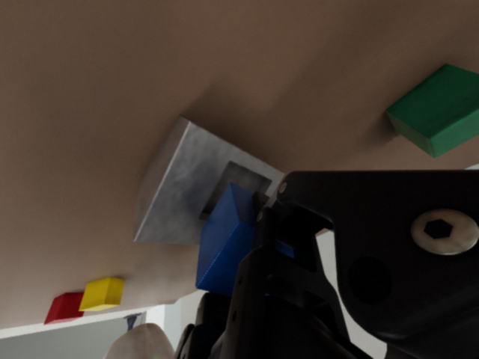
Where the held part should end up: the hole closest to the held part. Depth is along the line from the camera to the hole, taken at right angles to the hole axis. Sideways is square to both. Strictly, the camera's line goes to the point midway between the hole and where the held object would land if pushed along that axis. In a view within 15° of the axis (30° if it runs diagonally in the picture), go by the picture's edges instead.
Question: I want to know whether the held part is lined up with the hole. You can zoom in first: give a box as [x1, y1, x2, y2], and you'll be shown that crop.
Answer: [140, 120, 300, 280]
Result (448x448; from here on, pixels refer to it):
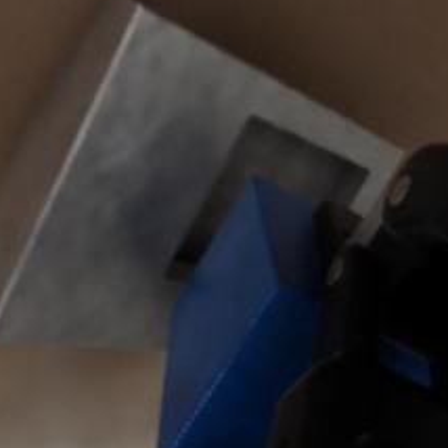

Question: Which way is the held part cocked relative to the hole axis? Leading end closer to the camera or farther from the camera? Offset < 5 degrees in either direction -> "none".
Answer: farther

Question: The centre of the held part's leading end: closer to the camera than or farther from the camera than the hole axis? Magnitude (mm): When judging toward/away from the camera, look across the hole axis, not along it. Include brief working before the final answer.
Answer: Leading end at (283, 275), hole at (275, 220)
Gap along the axis ≈ 13.1 mm
Pushed straight in, it lands at (263, 251)
Its miss has a component of 14.5 px farther from the camera
Scale that way ≈ 2.29 px/mm
Offset = 14.5 / 2.29 = 6.3 mm
Answer: farther, 6.3 mm

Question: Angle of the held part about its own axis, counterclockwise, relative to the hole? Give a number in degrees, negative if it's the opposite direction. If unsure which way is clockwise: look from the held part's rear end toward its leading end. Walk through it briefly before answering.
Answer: Across its leading end, its midline runs from (208, 244) to (350, 303)
Matched to the hole, that would run from (209, 243) to (350, 304)
So it's rolled about 1° counterclockwise
Answer: 1

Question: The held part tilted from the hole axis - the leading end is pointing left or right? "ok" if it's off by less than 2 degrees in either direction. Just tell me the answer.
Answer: right

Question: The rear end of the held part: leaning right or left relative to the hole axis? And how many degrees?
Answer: left, 14 degrees

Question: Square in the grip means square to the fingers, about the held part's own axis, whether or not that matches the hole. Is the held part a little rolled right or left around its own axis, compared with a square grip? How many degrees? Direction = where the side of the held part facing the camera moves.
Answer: right, 1 degree

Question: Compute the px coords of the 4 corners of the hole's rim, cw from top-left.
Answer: (249, 112), (371, 170), (295, 300), (161, 278)

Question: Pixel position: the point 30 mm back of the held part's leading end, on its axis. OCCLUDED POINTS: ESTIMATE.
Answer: (303, 350)

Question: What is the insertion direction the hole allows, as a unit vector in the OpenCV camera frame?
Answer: [-0.49, -0.41, 0.77]

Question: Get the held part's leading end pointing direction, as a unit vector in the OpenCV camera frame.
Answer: [-0.14, -0.37, 0.92]
